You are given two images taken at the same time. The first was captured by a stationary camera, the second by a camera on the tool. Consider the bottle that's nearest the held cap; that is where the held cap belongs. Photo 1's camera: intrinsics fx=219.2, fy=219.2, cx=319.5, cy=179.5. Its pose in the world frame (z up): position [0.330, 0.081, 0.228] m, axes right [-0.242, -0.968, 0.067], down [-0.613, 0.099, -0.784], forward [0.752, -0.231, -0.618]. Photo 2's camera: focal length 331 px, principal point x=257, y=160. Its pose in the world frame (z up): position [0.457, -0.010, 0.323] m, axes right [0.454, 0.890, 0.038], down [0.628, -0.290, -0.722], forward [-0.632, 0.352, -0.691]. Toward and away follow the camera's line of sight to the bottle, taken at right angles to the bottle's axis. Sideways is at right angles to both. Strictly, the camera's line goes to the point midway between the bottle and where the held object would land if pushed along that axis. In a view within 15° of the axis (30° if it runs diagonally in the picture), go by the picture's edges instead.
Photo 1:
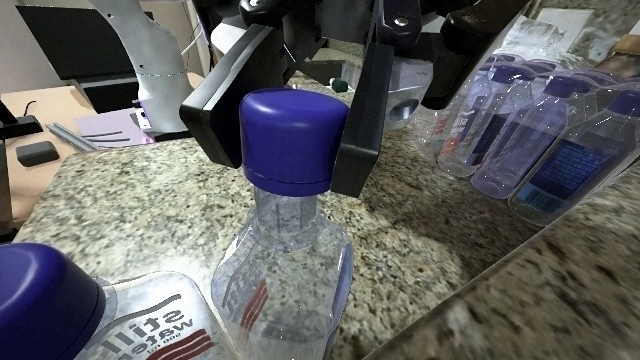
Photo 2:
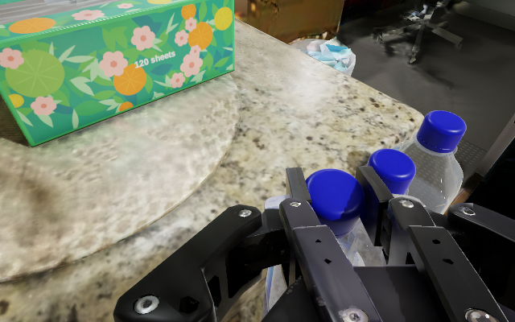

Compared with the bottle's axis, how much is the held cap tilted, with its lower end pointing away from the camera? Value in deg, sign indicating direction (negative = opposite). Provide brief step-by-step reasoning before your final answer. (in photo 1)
Lower end at x=293, y=168
20 mm back along its center line: x=298, y=100
If it were straight, that would be at x=293, y=102
The difference has a component of 2.6 px away from the camera
At about 1.37 px/mm, that's 2.6 / 1.37 = 1.9 mm
Its top leans asin(1.9 / 20) = 5° that way, so its lower end points towards the camera
Answer: -5
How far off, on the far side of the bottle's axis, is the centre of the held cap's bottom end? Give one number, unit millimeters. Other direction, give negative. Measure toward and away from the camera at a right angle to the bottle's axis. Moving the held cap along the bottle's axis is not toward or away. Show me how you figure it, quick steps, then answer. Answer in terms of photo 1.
Photo 1: lower end at x=293, y=168, bottle at x=285, y=181
Photo 2: lower end at x=327, y=213, bottle at x=335, y=237
Let g be the gap along the axis, d the offset away from photo 1's camera, and s the offset to the right in photo 1
s ≈ 2.9 mm
In photo 1 it looks 3.9 mm out along the axis: 0.78 g + 0.63 d - 0.01 s = 3.9
In photo 2 it looks 9.8 mm out along the axis: 0.59 g - 0.56 d - 0.58 s = 9.8
Solving: g = 11.7 mm, d = -8.2 mm
Answer: -8.2
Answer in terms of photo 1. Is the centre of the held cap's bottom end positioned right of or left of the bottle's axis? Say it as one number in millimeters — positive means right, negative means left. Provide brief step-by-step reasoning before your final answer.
Lower end at x=293, y=168, bottle at x=285, y=181
Gap along the axis ≈ 11.6 mm
Pushed straight on, it lands at x=294, y=196
Its miss has a component of 8.4 px right
Scale that way ≈ 2.89 px/mm
Offset = 8.4 / 2.89 = 2.9 mm
Answer: +2.9
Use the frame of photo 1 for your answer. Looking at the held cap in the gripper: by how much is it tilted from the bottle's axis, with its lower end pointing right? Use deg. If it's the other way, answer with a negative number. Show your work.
Lower end at x=293, y=168
20 mm back along its center line: x=298, y=100
If it were straight, that would be at x=293, y=102
The difference has a component of 6.0 px right
At about 4.0 px/mm, that's 6.0 / 4.0 = 1.5 mm
Its top leans asin(1.5 / 20) = 4° that way, so its lower end points left
Answer: -4
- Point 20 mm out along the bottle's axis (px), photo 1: x=283, y=130
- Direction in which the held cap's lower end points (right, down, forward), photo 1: [-0.13, 0.84, 0.53]
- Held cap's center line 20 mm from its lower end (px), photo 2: x=334, y=190
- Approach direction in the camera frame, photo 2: [-0.04, 0.72, 0.69]
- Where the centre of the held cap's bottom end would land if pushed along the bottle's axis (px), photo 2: x=323, y=226
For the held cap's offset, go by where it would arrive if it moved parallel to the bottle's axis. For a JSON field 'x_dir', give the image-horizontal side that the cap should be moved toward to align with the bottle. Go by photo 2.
right
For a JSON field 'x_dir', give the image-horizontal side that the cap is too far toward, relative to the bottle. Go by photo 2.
left
